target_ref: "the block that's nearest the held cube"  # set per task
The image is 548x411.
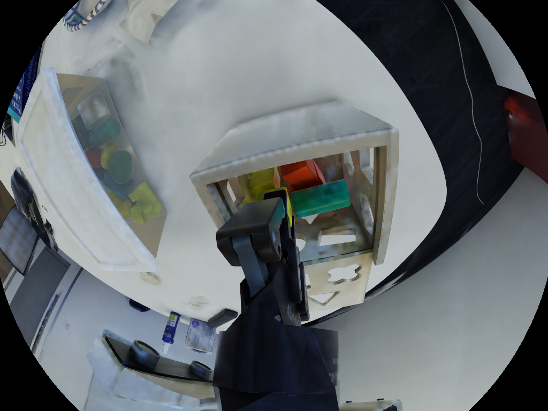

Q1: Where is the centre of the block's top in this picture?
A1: [264, 195]

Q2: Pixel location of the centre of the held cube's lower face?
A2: [275, 199]

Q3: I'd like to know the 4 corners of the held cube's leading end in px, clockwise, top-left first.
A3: [258, 191], [286, 186], [291, 207], [266, 212]

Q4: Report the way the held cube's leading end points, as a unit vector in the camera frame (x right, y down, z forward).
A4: [0.04, -0.64, 0.77]

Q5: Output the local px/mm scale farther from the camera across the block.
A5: 0.7

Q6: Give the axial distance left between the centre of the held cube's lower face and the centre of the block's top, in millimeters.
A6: 10.4 mm

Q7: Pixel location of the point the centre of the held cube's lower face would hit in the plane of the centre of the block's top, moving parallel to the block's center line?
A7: [275, 194]

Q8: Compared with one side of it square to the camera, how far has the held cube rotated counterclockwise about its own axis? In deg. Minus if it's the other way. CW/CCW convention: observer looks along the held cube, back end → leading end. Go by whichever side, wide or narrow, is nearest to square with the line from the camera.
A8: +17

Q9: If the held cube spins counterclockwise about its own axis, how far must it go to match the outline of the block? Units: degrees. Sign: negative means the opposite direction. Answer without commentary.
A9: +2
